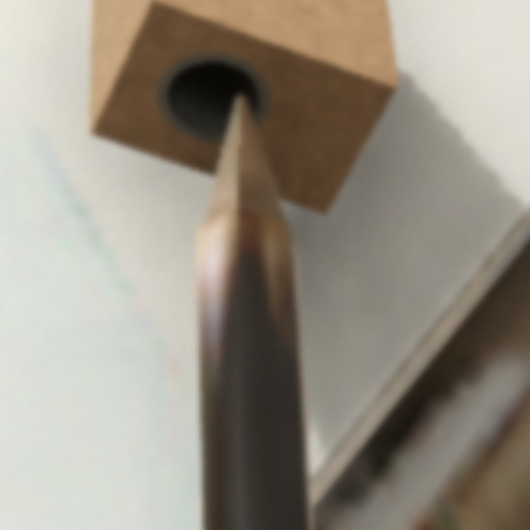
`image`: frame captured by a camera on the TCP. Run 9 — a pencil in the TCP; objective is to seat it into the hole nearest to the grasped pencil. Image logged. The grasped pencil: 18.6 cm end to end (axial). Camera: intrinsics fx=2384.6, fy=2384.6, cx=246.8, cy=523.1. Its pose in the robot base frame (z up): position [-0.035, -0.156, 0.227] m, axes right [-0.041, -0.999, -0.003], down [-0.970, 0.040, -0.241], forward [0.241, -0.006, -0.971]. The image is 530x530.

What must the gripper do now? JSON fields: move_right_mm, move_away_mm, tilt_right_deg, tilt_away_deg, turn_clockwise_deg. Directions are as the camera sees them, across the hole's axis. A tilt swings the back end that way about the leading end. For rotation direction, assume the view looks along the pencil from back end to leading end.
{"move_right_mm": -2.2, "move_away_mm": 0.1, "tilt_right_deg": 1, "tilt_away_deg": -11, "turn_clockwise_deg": 0}
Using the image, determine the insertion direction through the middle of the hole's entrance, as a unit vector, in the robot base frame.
[0.84, 0.00, -0.54]
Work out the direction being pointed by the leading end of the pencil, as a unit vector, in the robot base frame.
[0.93, -0.01, -0.38]
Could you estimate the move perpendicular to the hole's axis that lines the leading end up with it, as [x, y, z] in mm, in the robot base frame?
[-0.1, 2.2, -0.1]
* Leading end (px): (241, 98)
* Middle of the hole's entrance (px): (213, 98)
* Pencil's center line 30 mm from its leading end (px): (252, 399)
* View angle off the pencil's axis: 43.9°
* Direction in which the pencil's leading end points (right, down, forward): [-0.03, -0.81, 0.59]
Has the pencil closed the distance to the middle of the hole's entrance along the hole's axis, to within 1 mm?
Yes
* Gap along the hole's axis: 0.3 mm
